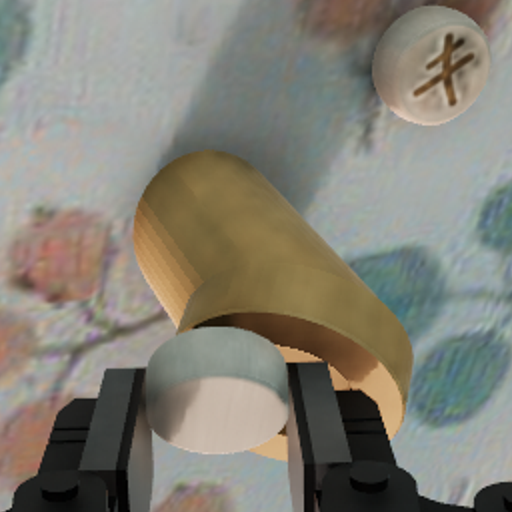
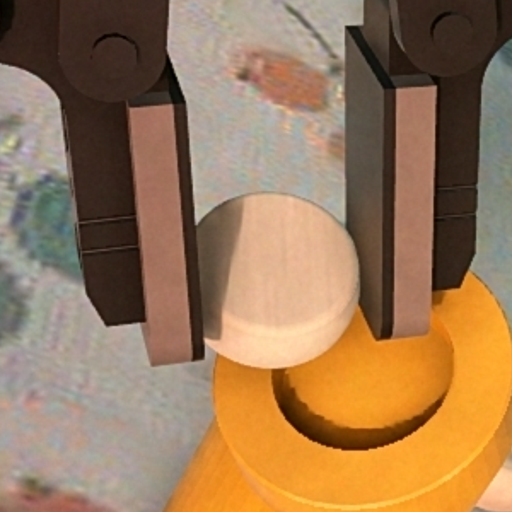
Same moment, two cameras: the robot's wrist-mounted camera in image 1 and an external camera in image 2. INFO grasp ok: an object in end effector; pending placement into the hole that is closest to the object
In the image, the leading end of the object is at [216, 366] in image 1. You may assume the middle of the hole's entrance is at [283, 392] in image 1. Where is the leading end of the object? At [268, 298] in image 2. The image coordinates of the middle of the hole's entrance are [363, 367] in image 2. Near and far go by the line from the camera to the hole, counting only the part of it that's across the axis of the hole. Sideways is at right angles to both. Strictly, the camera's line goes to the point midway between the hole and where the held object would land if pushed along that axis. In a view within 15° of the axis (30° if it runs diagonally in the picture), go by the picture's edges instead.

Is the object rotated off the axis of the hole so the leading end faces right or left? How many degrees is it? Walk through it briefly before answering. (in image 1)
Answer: Leading end at [216, 366]
10 mm back along its center line: [218, 417]
If it were straight, that would be at [200, 414]
The difference has a component of 17.2 px right
At about 6.22 px/mm, that's 17.2 / 6.22 = 2.8 mm
Its back end leans asin(2.8 / 10) = 16° that way, so its leading end points left
Answer: 16° left
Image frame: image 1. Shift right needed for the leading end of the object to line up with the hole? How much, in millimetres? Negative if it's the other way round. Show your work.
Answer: Leading end at [216, 366], hole at [283, 392]
Gap along the axis ≈ 5.6 mm
Pushed straight in, it lands at [224, 341]
Its miss has a component of 70.5 px left
Scale that way ≈ 5.8 px/mm
Offset = 70.5 / 5.8 = 12.2 mm
Answer: 12.2
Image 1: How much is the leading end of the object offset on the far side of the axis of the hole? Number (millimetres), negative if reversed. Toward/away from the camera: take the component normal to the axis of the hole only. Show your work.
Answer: Image 1: leading end at [216, 366], hole at [283, 392]
Image 2: leading end at [268, 298], hole at [363, 367]
Let g be the gap along the axis, d the offset away from image 1's camera, and s the offset to the right in image 1
s ≈ -12.2 mm
In image 1 it looks -1.1 mm out along the axis: 0.81 g + 0.59 d + 0.02 s = -1.1
In image 2 it looks 13.3 mm out along the axis: 0.5 g - 0.83 d - 0.24 s = 13.3
Solving: g = 5.6 mm, d = -9.1 mm
Answer: -9.1
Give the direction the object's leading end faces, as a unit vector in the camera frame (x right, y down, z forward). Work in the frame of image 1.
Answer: [-0.02, -0.71, 0.71]
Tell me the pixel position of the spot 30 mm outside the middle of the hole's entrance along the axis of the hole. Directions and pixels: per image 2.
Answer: [322, 252]
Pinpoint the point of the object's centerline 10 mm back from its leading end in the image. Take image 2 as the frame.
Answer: [273, 259]
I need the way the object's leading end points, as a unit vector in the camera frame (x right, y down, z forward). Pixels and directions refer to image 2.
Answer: [-0.21, 0.51, 0.84]
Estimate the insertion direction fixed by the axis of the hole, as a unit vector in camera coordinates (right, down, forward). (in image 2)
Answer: [0.07, 0.49, 0.87]
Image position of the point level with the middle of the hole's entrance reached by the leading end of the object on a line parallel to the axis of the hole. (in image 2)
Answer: [276, 318]
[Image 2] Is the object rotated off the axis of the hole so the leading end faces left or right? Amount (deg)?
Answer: 15° left
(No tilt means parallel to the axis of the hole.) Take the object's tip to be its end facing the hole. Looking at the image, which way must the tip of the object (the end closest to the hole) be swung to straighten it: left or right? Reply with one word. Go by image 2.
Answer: right
